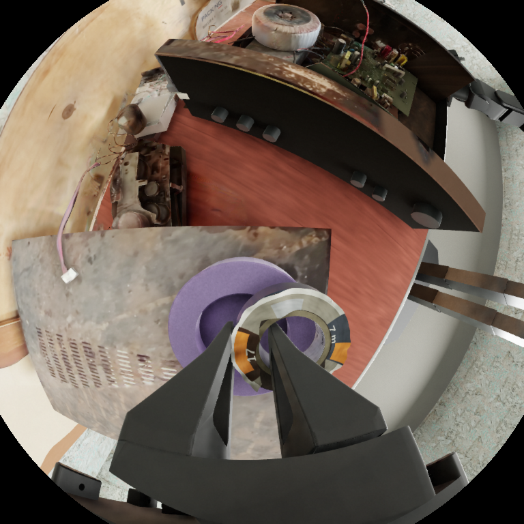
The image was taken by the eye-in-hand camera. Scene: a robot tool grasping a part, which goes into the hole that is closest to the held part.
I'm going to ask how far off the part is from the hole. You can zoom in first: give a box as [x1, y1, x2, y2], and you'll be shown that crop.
[120, 170, 400, 450]
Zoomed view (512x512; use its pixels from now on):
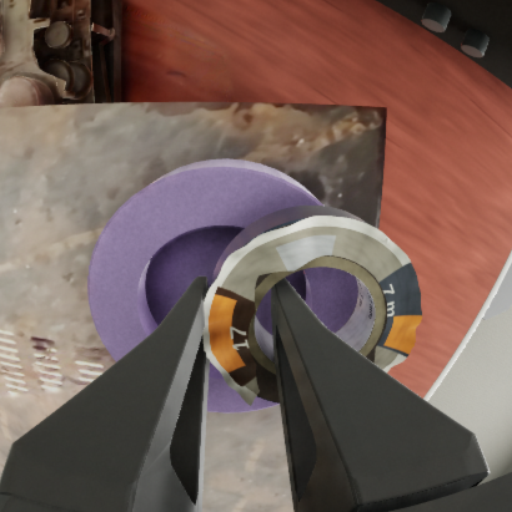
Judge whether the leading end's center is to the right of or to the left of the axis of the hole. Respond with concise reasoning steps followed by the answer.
Leading end at (306, 298), hole at (224, 310)
Gap along the axis ≈ 12.6 mm
Pushed straight in, it lands at (300, 282)
Its miss has a component of 79.7 px to the right
Scale that way ≈ 2.87 px/mm
Offset = 79.7 / 2.87 = 27.8 mm
=> Right
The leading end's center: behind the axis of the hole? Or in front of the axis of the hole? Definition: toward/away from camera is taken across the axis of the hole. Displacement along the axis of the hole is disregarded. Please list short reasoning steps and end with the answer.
Leading end at (306, 298), hole at (224, 310)
Gap along the axis ≈ 12.6 mm
Pushed straight in, it lands at (300, 282)
Its miss has a component of 17.2 px toward the viewer
Scale that way ≈ 2.53 px/mm
Offset = 17.2 / 2.53 = 6.8 mm
=> In front
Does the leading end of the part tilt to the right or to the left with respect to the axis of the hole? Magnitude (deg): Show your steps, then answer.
Leading end at (306, 298)
10 mm back along its center line: (311, 311)
If it were straight, that would be at (312, 312)
The difference has a component of 0.2 px to the left
At about 3.39 px/mm, that's 0.2 / 3.39 = 0.1 mm
Its tail end leans asin(0.1 / 10) = 1° that way, so its leading end points to the right
=> 1° right
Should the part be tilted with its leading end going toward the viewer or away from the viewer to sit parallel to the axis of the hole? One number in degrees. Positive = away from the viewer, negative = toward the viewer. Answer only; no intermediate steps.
-1
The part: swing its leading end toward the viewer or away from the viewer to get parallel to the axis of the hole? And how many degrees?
1° toward
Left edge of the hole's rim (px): (139, 316)
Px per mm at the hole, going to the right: 2.8
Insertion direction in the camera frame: [-0.05, -0.11, 0.99]
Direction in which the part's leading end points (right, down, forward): [-0.04, -0.09, 1.00]
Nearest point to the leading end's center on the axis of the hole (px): (222, 327)
